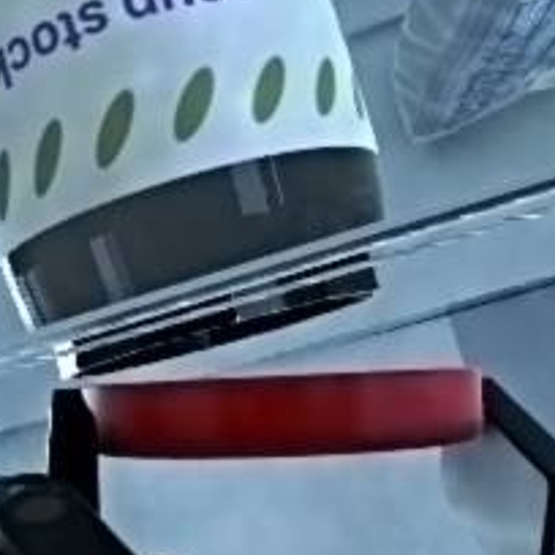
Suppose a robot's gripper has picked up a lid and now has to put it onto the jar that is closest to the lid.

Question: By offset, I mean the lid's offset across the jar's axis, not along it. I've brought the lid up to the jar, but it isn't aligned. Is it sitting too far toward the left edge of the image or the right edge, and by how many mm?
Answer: The right edge, 6.9 mm
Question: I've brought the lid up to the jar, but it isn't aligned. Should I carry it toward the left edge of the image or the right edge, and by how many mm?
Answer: The left edge, 6.9 mm
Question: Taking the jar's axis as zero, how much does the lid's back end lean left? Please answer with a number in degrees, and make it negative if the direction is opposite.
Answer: 12
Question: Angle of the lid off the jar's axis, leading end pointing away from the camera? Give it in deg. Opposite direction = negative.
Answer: 0
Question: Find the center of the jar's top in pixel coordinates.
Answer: [222, 338]
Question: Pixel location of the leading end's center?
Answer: [275, 376]
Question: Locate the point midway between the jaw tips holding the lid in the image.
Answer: [264, 424]
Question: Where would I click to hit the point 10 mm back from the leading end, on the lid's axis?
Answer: [278, 437]
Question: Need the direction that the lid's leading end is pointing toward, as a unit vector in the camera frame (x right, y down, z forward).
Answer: [-0.05, -1.00, 0.08]
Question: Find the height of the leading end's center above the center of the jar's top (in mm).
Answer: 8.9
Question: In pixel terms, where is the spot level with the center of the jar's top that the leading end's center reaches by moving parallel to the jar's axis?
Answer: [260, 325]
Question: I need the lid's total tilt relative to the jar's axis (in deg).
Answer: 12
